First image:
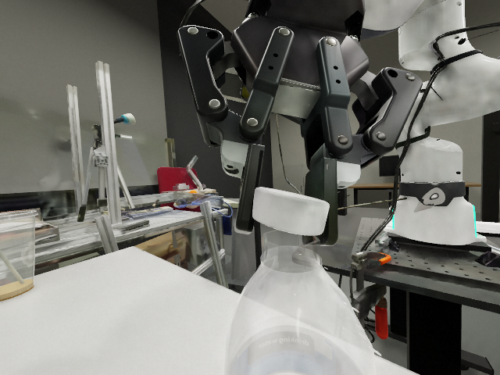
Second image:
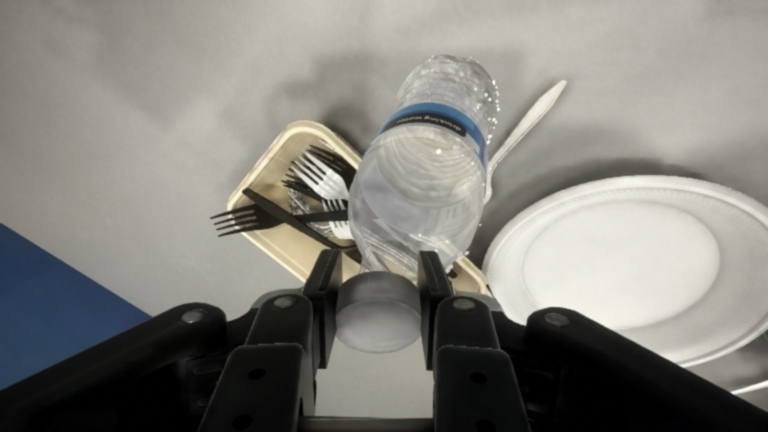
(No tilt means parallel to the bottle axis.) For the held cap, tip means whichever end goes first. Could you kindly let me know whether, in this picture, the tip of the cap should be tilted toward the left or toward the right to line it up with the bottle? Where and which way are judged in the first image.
The tip should be tilted toward the right.
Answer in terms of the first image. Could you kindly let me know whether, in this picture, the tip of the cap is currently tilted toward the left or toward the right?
The tip is tilted toward the left.
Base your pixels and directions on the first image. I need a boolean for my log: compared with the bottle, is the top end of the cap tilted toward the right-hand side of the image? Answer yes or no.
yes
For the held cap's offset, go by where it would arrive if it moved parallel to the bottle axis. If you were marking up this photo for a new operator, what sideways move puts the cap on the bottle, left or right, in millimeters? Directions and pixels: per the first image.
Right, 1.5 mm
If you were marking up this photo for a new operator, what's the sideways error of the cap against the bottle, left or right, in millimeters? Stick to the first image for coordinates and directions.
Left, 1.5 mm
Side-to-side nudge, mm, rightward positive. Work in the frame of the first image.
1.5 mm
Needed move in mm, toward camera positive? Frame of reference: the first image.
-2.1 mm
